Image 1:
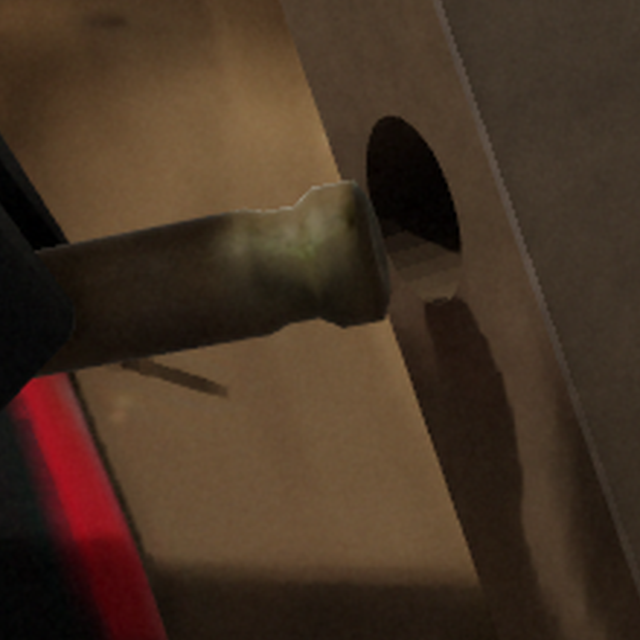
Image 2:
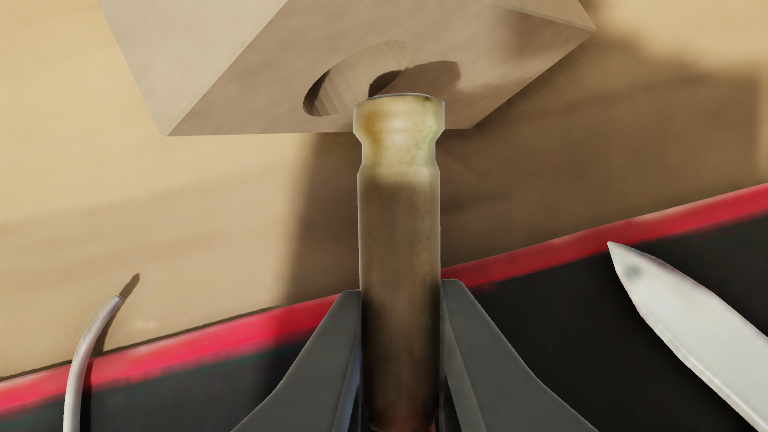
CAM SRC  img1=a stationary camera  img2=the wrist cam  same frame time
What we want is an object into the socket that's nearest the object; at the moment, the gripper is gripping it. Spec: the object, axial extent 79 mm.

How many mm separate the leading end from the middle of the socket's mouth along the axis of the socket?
5.9 mm

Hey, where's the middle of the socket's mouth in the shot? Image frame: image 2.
(357, 80)

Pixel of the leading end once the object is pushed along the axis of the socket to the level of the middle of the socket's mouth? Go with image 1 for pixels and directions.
(434, 230)

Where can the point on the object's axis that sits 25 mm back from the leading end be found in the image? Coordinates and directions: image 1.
(127, 304)

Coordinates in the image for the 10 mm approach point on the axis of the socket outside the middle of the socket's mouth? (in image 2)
(386, 131)

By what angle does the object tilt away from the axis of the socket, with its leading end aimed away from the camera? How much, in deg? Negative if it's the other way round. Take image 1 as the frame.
-27.1

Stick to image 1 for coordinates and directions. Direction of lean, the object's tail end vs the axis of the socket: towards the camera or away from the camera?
away

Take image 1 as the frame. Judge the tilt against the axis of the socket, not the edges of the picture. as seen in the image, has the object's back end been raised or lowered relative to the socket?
it's been raised.

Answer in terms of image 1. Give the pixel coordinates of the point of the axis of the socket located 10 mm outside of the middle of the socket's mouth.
(321, 238)

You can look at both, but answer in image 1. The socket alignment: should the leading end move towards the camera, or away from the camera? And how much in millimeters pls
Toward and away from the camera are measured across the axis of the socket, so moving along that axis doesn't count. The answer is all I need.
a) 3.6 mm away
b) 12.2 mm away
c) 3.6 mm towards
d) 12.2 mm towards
a

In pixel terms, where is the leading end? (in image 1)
(379, 247)

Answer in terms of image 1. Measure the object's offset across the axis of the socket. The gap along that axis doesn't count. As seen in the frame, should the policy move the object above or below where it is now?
Above

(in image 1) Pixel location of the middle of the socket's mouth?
(413, 210)

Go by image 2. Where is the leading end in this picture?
(398, 98)

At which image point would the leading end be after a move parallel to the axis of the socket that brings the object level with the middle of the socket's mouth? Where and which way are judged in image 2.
(381, 68)

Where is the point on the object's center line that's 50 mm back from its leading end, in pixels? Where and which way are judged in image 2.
(412, 411)
